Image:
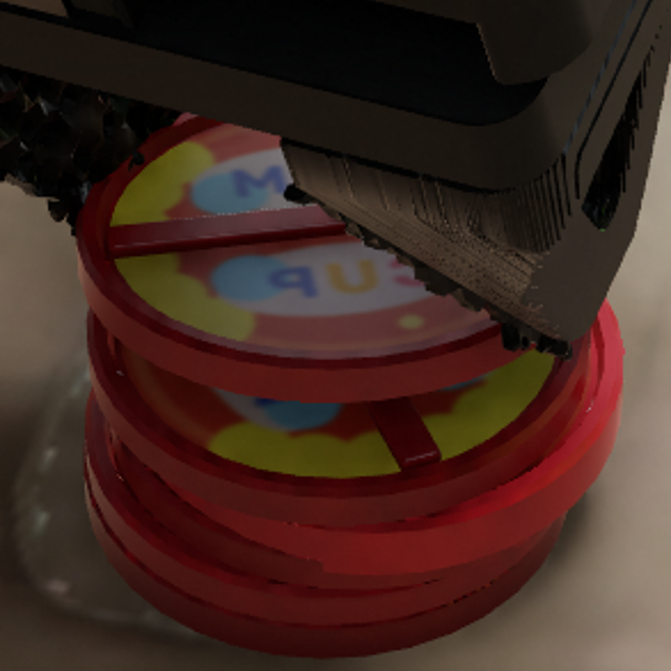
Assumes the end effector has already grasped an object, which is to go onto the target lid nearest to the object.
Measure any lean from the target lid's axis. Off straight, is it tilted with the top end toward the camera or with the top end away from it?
Top away
